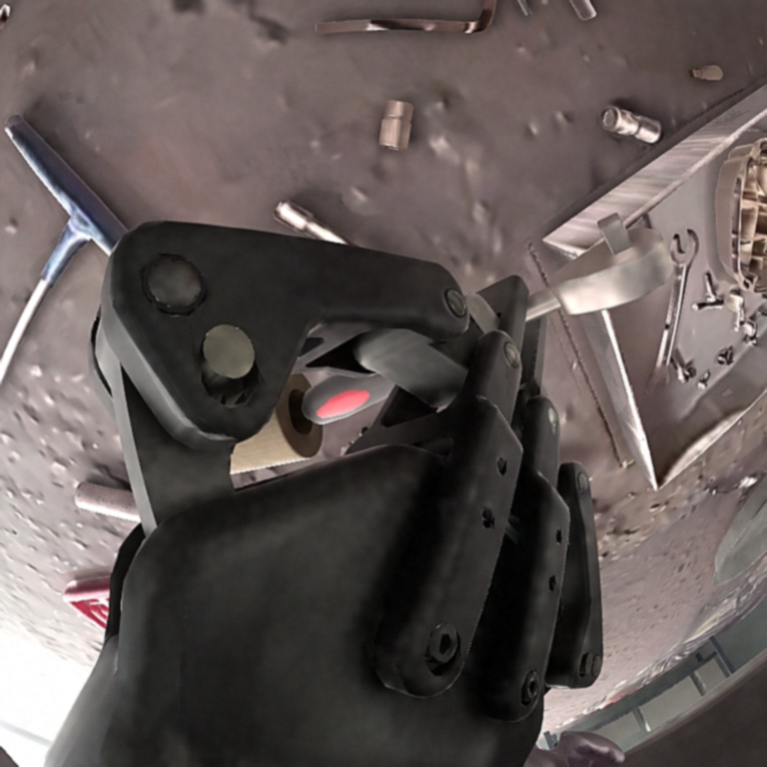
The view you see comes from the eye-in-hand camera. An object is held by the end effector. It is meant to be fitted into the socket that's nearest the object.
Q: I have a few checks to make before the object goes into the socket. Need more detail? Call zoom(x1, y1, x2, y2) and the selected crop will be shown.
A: zoom(270, 310, 440, 480)
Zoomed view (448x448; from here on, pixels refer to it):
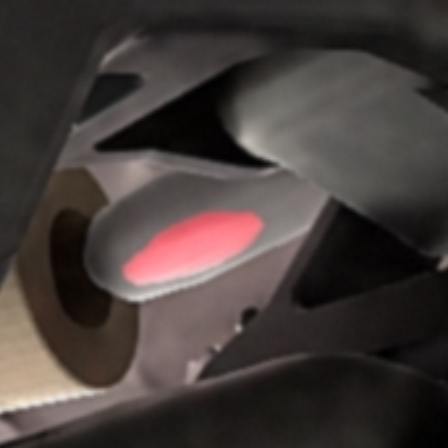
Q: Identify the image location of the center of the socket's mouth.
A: x=81, y=268
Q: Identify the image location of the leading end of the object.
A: x=106, y=262
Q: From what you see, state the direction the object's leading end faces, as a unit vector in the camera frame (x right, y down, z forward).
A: [-0.68, 0.30, 0.66]
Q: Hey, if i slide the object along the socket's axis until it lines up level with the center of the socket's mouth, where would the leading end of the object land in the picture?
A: x=82, y=268
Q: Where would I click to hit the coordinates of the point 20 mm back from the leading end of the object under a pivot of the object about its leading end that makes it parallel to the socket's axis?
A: x=209, y=234
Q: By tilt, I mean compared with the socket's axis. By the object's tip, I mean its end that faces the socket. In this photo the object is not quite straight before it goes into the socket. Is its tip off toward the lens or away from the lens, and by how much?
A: Away from the lens, 27°
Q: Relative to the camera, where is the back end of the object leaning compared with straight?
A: Toward the camera
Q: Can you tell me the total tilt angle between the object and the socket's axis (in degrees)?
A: 27
